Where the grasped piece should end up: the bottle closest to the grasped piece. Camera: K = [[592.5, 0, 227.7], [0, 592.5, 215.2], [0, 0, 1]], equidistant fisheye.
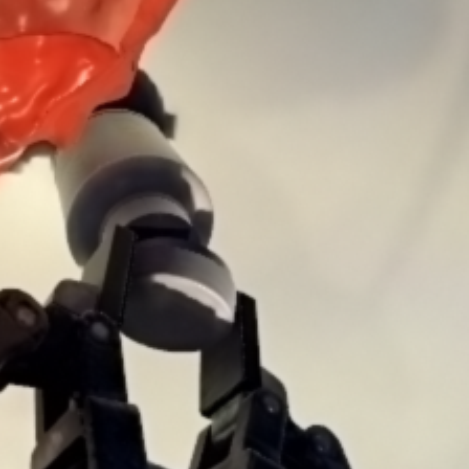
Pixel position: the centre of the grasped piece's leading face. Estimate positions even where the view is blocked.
[175, 277]
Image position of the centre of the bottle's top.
[155, 256]
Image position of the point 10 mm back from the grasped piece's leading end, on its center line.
[169, 302]
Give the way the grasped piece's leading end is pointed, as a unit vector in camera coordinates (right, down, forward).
[0.10, -0.69, 0.71]
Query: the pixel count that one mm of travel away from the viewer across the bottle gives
2.6
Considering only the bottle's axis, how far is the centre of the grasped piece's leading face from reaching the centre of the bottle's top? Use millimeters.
14.8 mm
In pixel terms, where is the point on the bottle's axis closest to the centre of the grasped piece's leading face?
[166, 278]
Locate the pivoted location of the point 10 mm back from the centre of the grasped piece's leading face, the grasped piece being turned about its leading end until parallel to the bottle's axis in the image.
[183, 293]
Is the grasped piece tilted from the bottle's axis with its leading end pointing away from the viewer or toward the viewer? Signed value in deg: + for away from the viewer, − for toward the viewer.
-10.4
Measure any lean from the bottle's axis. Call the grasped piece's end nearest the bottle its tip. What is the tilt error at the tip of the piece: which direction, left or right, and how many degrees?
Right, 29.6°
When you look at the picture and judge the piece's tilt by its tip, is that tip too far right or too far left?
The tip is too far right.
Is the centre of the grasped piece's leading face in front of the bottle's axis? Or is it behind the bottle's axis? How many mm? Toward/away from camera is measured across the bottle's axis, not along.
Behind, 1.2 mm
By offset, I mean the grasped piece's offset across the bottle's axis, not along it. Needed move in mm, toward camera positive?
1.2 mm
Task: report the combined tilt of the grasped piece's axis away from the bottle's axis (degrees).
31.2°
